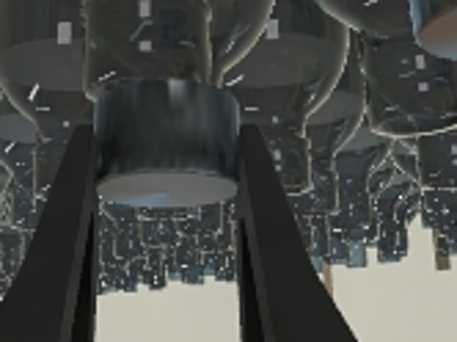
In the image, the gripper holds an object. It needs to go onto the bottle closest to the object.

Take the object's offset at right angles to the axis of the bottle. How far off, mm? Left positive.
-3.7 mm
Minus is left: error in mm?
3.7 mm
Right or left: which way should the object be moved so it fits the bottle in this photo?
left
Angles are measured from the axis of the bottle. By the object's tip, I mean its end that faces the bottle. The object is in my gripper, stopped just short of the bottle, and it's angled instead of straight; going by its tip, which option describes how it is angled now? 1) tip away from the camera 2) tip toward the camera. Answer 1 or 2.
1
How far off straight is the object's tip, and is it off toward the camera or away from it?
4°, away from the camera
